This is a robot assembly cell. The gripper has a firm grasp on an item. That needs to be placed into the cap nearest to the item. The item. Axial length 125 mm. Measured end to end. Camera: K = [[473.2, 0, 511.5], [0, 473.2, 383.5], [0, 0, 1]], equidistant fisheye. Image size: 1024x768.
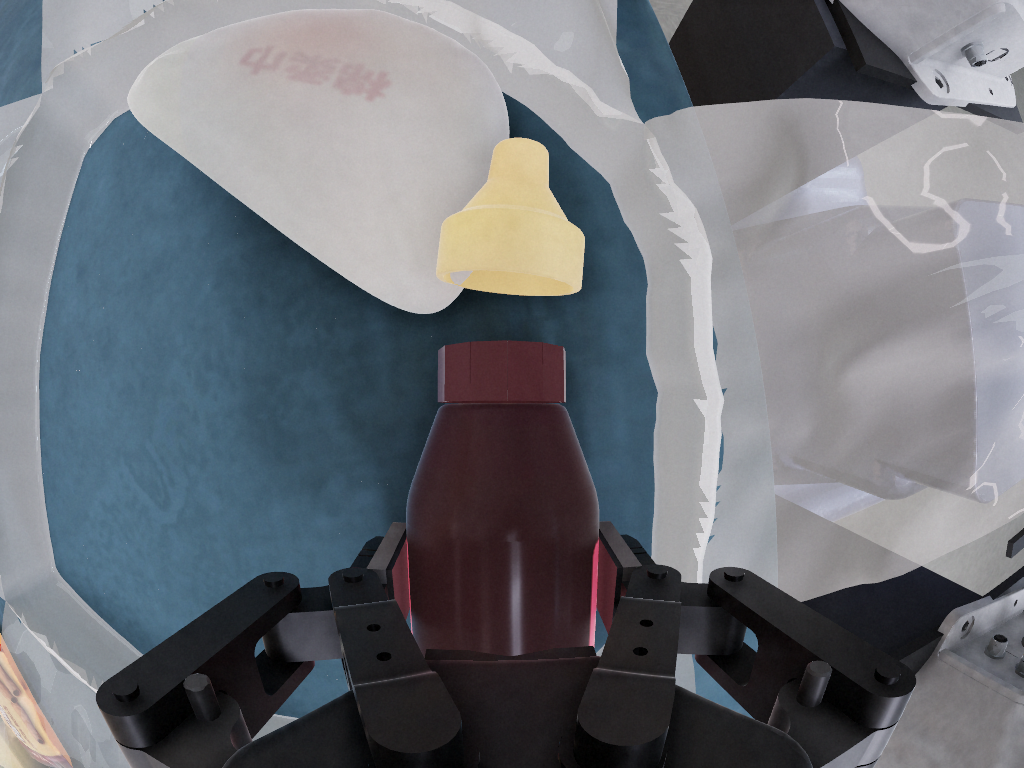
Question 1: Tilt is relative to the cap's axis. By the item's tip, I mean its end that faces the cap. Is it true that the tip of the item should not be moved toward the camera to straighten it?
No

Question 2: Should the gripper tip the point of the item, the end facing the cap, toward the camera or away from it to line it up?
Toward the camera

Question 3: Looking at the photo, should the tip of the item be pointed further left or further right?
It should be pointed further right.

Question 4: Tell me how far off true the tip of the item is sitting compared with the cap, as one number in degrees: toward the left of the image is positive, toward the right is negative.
5°
